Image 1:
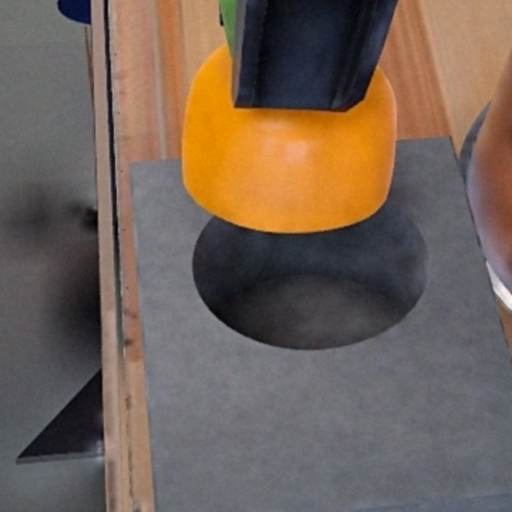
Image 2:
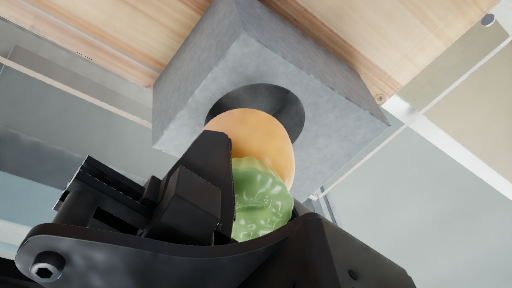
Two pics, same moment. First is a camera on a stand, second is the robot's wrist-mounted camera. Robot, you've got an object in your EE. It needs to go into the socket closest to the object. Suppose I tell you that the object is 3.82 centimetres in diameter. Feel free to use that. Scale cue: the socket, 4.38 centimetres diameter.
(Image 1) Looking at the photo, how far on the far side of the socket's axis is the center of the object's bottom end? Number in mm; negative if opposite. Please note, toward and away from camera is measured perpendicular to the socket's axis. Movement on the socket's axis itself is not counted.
5.4
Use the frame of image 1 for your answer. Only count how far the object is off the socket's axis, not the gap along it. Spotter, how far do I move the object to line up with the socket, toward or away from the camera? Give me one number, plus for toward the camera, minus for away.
+5.4 mm
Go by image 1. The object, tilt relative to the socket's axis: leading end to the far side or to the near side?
near side
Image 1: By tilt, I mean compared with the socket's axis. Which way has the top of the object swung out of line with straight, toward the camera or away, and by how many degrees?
Away from the camera, 15.7°
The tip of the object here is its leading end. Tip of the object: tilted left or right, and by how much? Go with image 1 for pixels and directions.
Left by 4.8°
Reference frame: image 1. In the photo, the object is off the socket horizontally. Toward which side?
The left side
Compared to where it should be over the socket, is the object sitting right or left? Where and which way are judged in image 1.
left
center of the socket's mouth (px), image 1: [310, 261]
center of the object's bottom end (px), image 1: [285, 184]
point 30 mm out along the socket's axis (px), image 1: [312, 141]
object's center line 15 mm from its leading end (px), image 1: [292, 110]
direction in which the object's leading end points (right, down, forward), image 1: [-0.09, 0.90, 0.43]
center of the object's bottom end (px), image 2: [243, 150]
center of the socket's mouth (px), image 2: [255, 126]
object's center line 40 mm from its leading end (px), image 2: [245, 212]
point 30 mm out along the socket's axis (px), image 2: [269, 177]
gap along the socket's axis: 14.3 mm
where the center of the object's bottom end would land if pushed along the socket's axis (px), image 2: [238, 127]
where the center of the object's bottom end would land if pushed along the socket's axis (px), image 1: [285, 240]
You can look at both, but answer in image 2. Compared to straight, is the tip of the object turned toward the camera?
No
